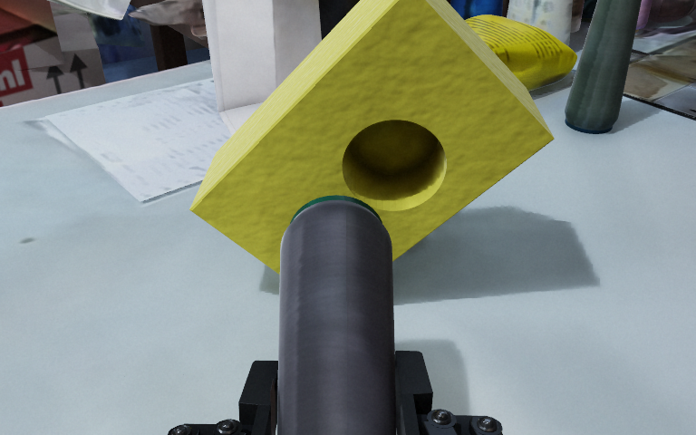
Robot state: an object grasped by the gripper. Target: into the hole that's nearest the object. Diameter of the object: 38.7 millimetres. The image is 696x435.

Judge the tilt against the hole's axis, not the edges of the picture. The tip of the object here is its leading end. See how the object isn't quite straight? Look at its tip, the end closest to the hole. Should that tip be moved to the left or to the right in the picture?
Right
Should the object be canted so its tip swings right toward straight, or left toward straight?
Right
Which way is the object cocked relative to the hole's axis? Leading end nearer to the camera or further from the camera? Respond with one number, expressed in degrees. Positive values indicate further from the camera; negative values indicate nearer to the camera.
-1.4
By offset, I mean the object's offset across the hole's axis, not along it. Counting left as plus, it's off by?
21 mm
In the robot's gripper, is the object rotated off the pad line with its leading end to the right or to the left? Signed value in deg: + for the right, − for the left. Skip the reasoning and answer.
-1.4
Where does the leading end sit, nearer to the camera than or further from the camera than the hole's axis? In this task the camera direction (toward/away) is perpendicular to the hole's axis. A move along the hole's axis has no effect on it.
Further
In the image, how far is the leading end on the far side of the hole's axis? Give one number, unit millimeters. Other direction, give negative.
8
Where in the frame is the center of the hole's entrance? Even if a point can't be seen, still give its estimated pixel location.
x=394, y=167
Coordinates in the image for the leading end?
x=336, y=235
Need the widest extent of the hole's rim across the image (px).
104
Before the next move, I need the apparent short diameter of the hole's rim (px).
90
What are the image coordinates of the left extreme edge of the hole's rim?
x=342, y=166
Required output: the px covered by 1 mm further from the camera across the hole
2.2
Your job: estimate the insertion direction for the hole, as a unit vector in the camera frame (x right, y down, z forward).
[0.04, -0.56, 0.83]
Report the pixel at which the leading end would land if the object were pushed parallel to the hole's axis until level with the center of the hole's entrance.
x=340, y=183
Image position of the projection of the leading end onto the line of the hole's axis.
x=397, y=218
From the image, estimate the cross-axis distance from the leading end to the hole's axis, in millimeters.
23
